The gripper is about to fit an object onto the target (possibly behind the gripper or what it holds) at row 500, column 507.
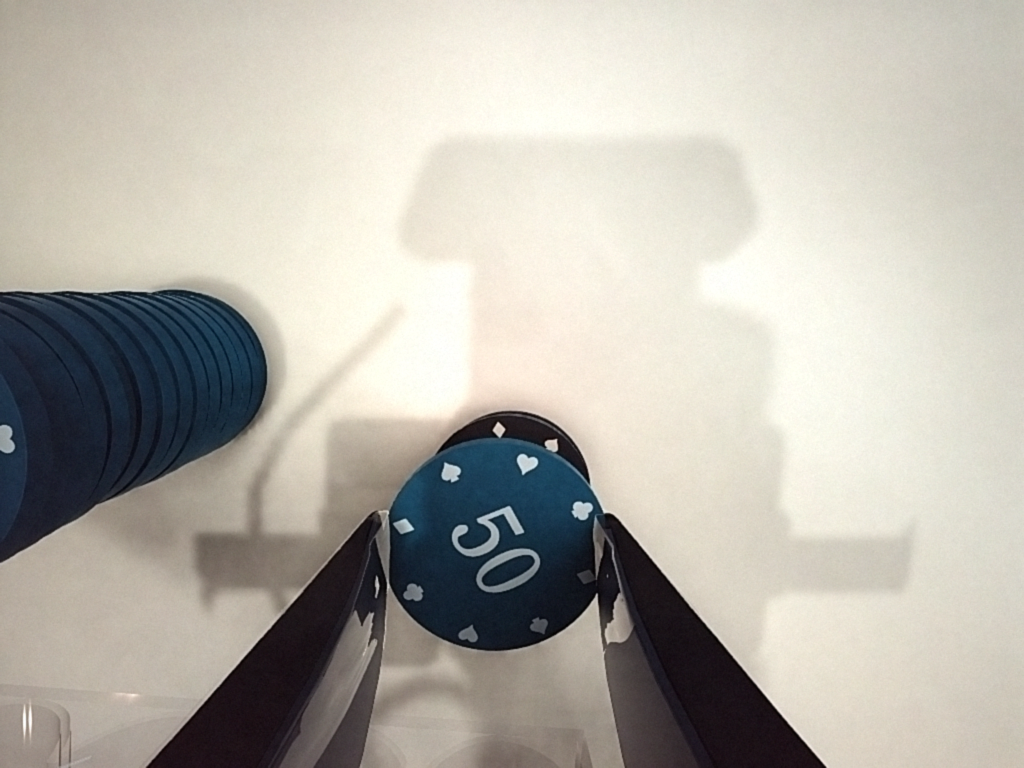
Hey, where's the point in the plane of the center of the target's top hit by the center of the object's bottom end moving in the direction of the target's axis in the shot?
(499, 501)
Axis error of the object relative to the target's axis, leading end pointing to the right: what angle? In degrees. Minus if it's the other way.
-1
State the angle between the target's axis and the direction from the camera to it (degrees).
20°
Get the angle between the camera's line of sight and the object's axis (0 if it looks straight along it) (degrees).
31°
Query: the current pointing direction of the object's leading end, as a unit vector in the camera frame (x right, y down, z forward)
[-0.02, -0.17, 0.98]
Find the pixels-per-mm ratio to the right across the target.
4.4
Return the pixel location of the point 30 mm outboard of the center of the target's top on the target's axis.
(505, 569)
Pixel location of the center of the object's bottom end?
(496, 542)
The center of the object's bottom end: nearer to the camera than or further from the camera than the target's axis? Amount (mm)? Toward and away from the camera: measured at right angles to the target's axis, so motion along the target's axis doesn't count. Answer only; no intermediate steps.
Further, 0.2 mm
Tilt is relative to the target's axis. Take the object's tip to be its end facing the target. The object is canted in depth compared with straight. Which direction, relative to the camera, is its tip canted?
Toward the camera
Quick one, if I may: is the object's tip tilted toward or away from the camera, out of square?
Toward
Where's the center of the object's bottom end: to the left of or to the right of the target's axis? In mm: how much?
Left, 1.6 mm
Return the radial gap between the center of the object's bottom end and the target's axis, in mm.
1.7 mm
